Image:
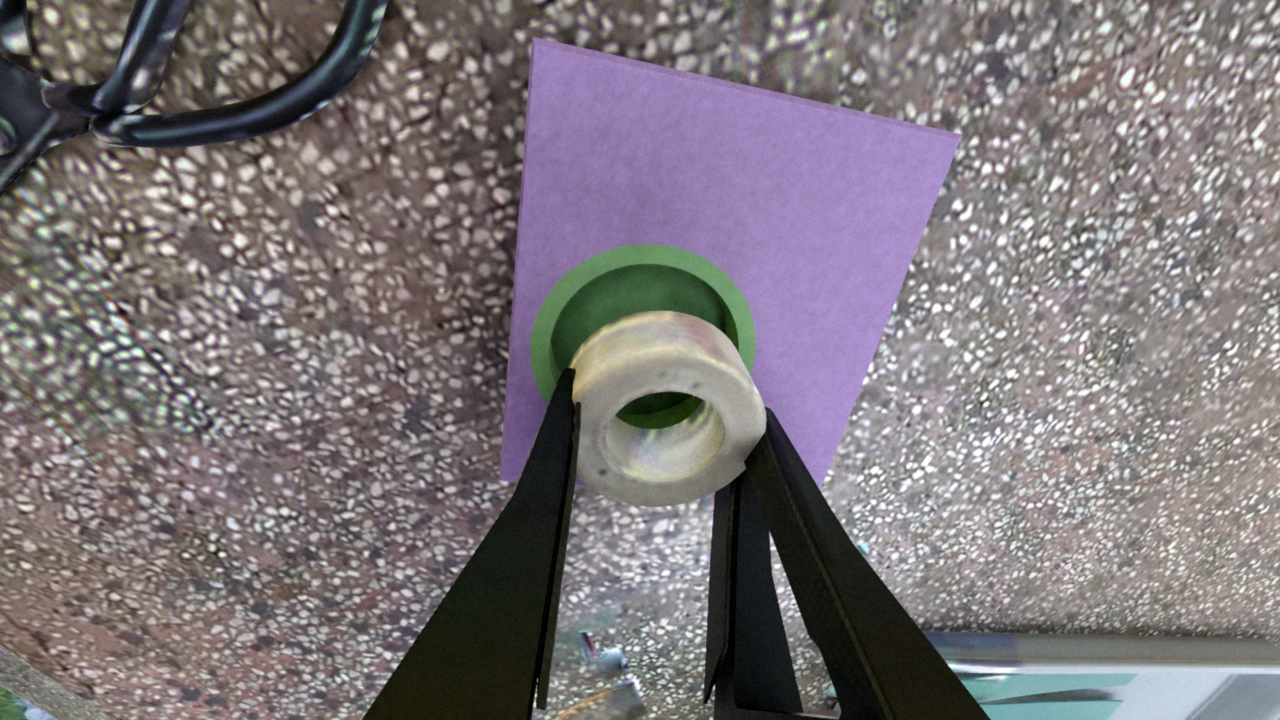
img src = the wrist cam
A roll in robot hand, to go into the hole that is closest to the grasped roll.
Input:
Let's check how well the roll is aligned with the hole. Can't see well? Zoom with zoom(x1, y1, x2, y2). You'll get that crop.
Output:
zoom(520, 230, 850, 560)
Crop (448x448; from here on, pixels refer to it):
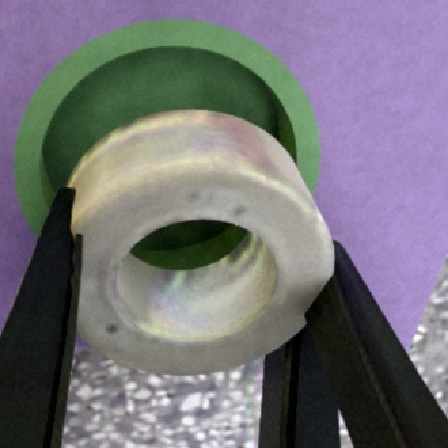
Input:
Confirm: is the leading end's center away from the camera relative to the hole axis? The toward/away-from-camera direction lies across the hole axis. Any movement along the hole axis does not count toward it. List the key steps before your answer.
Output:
Leading end at [183, 215], hole at [171, 172]
Gap along the axis ≈ 3.1 mm
Pushed straight in, it lands at [180, 207]
Its miss has a component of 36.6 px away from the camera
Scale that way ≈ 5.08 px/mm
Offset = 36.6 / 5.08 = 7.2 mm
Final answer: yes
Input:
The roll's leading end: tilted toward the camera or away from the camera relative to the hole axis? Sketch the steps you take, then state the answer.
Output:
If it were straight, the roll would be seen about 30° from end-on
It's seen about 36° from end-on
Its back end leans 36 - 30 = 6° away from the camera, so its leading end points toward the camera
Final answer: toward
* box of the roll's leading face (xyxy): [61, 108, 303, 304]
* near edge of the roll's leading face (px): [147, 112]
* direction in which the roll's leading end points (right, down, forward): [-0.09, -0.53, 0.84]
